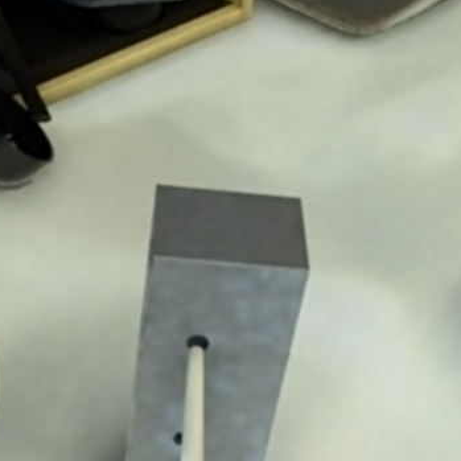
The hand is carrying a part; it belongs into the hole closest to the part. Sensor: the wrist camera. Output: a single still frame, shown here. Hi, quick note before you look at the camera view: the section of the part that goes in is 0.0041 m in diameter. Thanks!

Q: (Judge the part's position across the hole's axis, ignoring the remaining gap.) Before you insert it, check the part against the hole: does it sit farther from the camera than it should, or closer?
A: Farther
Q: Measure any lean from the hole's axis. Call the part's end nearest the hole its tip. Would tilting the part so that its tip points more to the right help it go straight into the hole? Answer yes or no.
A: no
